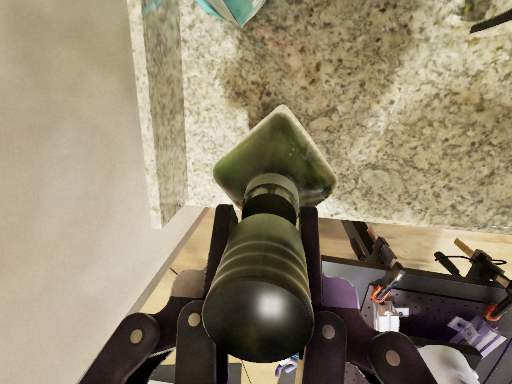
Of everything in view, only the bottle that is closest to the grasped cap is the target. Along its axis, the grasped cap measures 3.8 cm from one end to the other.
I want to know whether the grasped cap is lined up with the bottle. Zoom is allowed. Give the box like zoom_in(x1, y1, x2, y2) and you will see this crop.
zoom_in(180, 130, 410, 360)
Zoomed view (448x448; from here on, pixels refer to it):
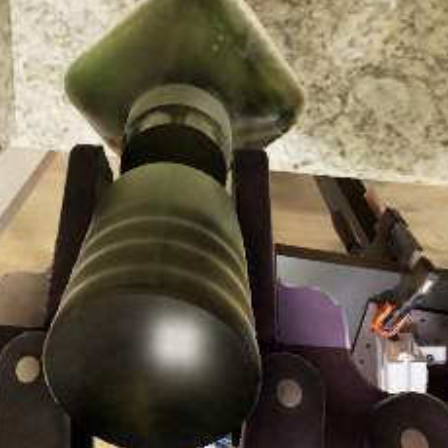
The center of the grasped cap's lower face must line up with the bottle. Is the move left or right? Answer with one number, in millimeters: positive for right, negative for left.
0
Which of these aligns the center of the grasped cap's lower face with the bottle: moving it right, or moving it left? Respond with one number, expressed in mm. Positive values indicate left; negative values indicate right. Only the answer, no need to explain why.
0
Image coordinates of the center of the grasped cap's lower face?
(166, 228)
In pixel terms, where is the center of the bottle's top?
(172, 173)
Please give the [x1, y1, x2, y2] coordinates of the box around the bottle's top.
[119, 122, 228, 220]
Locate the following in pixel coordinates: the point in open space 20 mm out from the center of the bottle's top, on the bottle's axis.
(167, 216)
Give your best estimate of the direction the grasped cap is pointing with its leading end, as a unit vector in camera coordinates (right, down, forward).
[0.10, -0.34, 0.94]
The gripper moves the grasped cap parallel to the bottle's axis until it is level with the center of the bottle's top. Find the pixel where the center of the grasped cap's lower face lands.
(173, 180)
